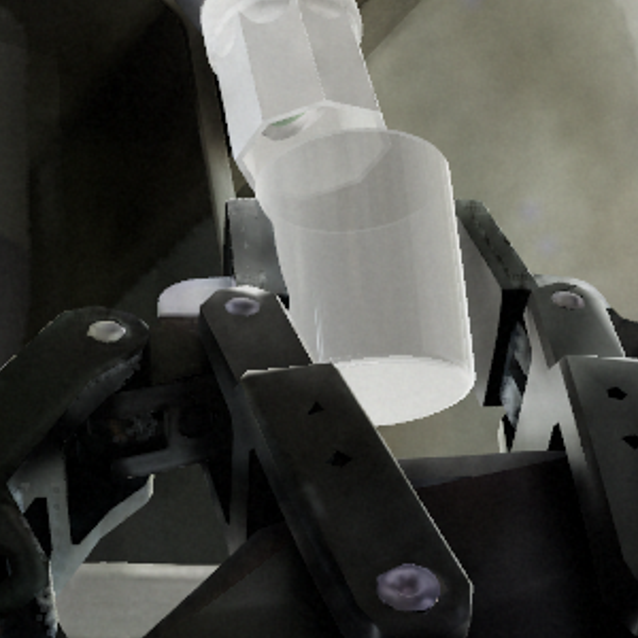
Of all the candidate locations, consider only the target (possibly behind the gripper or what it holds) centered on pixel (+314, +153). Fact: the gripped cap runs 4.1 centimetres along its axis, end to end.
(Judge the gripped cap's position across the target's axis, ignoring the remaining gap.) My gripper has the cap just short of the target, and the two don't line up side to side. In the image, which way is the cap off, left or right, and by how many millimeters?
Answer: Right, 5.3 mm
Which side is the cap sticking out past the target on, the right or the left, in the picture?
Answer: right
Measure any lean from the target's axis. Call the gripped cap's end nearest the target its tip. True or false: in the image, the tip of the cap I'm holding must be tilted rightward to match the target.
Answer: False
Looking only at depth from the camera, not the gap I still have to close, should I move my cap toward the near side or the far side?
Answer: Toward the near side.
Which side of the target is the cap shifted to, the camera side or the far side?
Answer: The far side, 2.1 mm.
